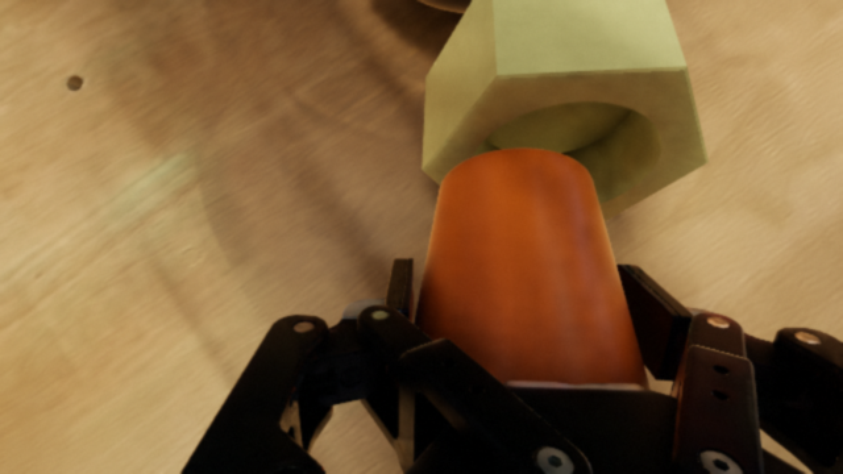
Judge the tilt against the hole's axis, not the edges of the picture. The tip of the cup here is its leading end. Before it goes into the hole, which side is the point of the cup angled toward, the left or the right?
It's angled toward the right.
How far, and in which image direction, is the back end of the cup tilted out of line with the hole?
2.2° to the left
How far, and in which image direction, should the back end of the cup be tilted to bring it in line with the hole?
2.2° to the right
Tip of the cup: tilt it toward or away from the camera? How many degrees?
Away, 5.0°
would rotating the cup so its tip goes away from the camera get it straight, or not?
yes
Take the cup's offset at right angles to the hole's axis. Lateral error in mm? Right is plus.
-18 mm
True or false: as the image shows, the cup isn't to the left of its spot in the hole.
False
